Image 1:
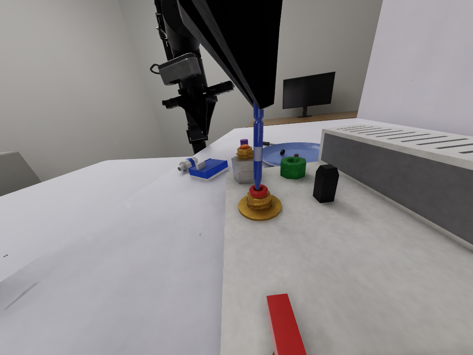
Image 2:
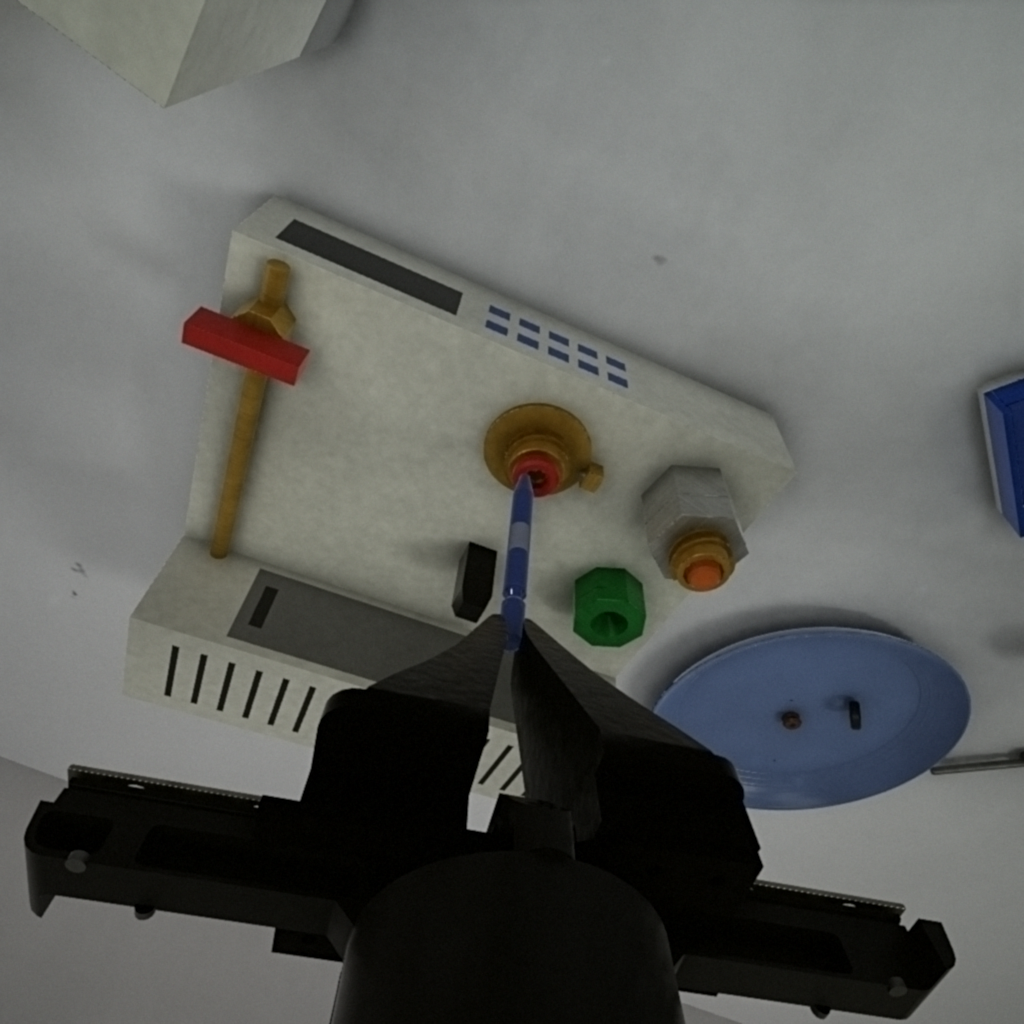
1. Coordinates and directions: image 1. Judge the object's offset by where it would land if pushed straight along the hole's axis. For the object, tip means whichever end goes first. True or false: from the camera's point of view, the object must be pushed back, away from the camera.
True
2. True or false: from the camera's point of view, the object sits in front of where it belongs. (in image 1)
True
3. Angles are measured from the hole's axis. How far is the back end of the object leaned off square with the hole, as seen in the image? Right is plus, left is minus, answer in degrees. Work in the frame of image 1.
4°
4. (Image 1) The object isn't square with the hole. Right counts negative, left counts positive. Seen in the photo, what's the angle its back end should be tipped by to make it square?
4°
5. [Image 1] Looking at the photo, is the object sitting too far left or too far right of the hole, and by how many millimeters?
Too far left, 0.9 mm
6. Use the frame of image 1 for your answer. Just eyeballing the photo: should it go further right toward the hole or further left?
It should go further right.
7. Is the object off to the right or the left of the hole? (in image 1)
It's off to the left.
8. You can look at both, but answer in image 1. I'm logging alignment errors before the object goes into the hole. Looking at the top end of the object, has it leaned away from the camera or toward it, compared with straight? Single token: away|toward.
away
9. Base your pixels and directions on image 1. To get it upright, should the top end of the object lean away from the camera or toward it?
toward
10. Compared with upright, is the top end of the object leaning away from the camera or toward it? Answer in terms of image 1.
away
